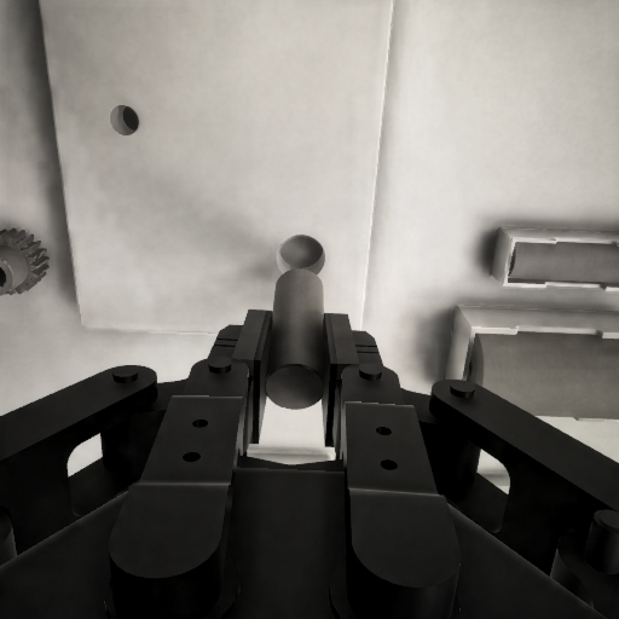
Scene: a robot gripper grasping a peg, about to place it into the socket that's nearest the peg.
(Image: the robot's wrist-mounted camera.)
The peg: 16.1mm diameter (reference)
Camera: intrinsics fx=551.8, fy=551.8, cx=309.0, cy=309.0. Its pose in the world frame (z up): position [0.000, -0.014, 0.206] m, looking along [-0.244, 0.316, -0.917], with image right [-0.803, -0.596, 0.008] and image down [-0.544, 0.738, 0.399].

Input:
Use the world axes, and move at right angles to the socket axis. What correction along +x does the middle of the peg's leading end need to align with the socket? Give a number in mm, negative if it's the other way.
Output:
3

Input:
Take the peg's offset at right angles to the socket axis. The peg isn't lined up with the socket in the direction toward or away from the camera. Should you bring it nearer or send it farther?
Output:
Nearer

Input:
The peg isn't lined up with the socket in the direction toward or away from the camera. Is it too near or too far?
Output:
Too far

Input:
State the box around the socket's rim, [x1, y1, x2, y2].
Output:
[277, 235, 324, 280]

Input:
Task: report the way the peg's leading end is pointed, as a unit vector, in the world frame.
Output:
[0.09, -0.16, -0.98]

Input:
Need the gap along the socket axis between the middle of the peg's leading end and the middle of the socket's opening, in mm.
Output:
14 mm

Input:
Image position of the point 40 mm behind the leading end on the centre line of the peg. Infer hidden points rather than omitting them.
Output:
(295, 365)

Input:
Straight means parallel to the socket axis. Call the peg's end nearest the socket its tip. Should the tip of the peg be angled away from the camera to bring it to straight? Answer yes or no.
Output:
yes

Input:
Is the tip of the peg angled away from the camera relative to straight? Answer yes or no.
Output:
no

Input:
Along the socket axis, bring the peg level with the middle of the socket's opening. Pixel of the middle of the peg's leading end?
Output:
(299, 274)

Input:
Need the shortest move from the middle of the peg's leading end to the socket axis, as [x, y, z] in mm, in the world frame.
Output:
[3.3, -5.2, 0.0]

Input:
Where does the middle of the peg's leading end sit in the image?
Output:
(299, 288)

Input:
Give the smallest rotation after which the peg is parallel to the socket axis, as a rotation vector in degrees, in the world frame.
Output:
[9, 5, 0]

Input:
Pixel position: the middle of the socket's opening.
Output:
(300, 258)

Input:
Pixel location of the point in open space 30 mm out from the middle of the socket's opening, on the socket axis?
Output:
(300, 289)

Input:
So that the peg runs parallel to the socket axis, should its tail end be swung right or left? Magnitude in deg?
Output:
Right, 0.8°

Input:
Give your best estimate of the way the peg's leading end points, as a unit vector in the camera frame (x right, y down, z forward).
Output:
[0.01, -0.56, 0.83]
